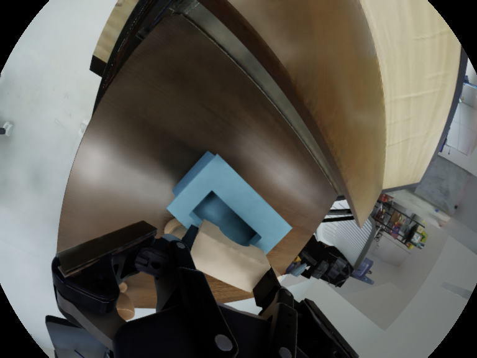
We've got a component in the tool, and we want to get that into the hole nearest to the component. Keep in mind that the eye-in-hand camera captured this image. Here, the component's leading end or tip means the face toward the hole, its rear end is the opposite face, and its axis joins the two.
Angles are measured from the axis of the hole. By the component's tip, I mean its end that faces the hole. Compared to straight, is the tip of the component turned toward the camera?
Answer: Yes

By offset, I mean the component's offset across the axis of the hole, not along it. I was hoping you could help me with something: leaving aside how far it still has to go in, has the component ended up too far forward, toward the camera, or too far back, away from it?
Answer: back

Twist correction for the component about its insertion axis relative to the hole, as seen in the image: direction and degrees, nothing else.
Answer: clockwise 13.1°

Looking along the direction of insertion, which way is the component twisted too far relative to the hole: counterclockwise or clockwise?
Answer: counterclockwise
